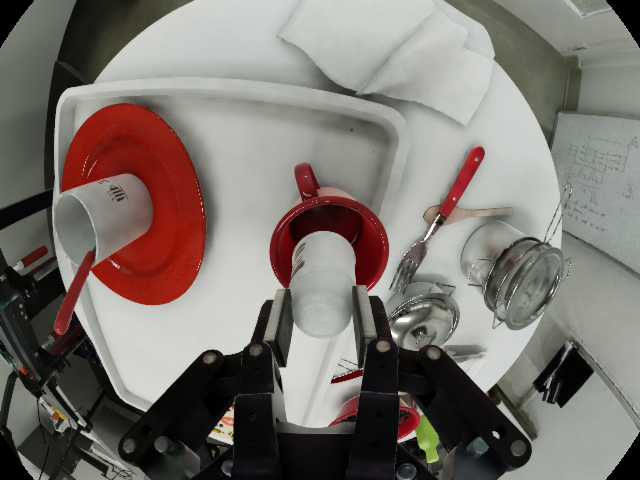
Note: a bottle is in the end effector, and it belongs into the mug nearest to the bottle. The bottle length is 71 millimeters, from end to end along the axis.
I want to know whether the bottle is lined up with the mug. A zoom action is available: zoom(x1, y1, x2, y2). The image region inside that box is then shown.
zoom(230, 190, 460, 420)
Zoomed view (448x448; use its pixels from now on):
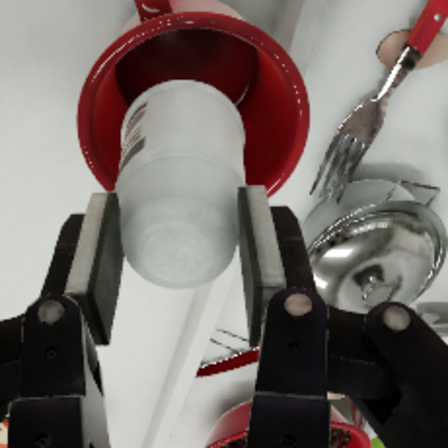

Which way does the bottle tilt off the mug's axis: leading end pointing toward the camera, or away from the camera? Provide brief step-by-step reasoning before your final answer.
Leading end at [182, 137]
50 mm back along its center line: [180, 211]
If it were straight, that would be at [183, 215]
The difference has a component of 4.5 px toward the camera
At about 2.88 px/mm, that's 4.5 / 2.88 = 1.6 mm
Its back end leans asin(1.6 / 50) = 2° that way, so its leading end points away from the camera
So: away

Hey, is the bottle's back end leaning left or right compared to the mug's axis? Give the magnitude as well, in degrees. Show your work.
Leading end at [182, 137]
50 mm back along its center line: [180, 211]
If it were straight, that would be at [183, 215]
The difference has a component of 3.0 px left
At about 3.54 px/mm, that's 3.0 / 3.54 = 0.8 mm
Its back end leans asin(0.8 / 50) = 1° that way, so its leading end points right
So: left, 1 degree

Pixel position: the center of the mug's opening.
[195, 131]

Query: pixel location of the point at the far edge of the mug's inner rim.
[197, 218]

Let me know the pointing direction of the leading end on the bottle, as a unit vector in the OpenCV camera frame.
[0.03, -0.34, 0.94]

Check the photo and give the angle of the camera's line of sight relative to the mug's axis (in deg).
25 degrees

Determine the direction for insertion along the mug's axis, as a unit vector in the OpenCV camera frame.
[0.01, -0.37, 0.93]

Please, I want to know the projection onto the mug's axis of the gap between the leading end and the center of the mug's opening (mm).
6.6 mm

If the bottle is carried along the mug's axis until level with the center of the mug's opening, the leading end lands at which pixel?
[182, 130]

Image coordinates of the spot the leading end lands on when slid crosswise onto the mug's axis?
[195, 138]
